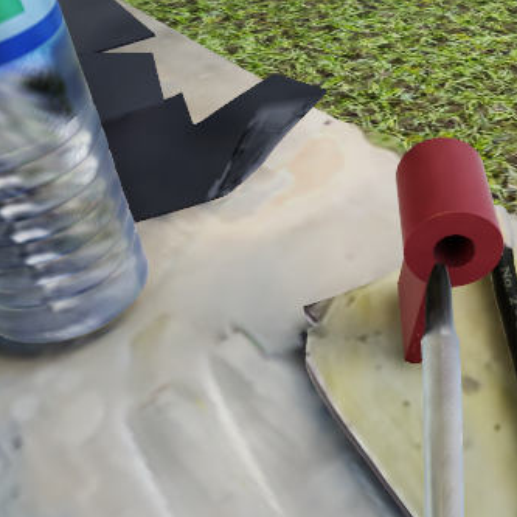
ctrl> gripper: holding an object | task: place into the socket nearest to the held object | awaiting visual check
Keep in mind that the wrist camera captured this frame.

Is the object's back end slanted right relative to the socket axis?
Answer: No
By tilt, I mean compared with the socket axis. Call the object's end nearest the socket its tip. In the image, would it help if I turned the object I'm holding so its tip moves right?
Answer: No
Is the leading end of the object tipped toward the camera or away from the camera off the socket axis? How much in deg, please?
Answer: 15.1° toward
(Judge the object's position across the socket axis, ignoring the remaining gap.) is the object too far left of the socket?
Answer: yes
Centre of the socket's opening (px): (454, 251)
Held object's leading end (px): (439, 265)
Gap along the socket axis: 0.5 cm
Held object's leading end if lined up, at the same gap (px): (456, 263)
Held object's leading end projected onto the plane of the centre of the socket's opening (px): (437, 253)
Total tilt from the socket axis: 16.9°
